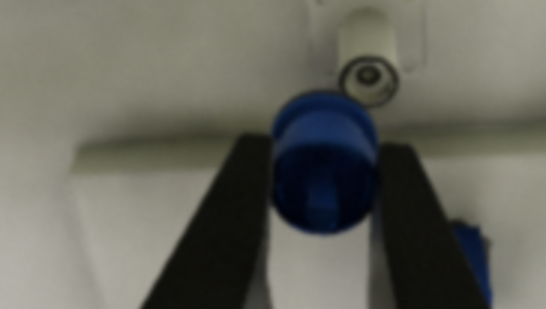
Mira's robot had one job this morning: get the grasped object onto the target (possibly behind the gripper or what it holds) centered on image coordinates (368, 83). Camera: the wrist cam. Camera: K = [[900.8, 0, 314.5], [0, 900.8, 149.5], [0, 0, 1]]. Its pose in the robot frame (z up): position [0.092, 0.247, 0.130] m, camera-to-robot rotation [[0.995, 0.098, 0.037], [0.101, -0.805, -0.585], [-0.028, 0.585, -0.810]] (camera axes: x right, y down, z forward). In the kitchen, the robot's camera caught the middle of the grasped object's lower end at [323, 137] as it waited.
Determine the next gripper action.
Tilt the grasped object's rear end 10° away from the camera, pivoting on its leading end. Shift the grasped object 6 mm right and 4 mm toward the camera. Then slide it straight on.
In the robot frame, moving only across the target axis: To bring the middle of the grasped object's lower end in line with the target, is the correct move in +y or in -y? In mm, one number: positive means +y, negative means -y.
5
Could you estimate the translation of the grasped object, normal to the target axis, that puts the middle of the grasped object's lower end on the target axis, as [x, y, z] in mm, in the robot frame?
[5.7, 5.2, 0.0]
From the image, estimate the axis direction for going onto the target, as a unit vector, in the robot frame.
[0.00, 0.00, -1.00]
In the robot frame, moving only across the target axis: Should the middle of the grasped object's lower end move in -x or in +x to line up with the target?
+x
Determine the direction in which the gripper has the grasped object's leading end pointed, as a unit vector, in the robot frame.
[0.00, -0.18, -0.98]
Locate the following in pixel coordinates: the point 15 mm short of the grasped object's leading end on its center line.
[323, 189]
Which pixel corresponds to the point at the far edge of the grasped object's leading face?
[324, 185]
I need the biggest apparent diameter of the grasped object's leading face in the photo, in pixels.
108
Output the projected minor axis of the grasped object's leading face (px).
98
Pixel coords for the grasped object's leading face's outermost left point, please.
[269, 138]
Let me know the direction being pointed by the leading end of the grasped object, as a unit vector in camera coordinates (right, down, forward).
[0.01, -0.43, 0.90]
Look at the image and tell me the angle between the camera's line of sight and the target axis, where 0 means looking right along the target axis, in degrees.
32
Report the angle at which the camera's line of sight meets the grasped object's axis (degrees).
25
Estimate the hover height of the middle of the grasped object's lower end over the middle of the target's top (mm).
7
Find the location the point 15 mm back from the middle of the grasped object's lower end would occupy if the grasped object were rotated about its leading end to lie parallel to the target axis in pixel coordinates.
[321, 207]
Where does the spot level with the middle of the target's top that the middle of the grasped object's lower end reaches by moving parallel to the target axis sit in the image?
[324, 110]
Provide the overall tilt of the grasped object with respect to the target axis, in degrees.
11
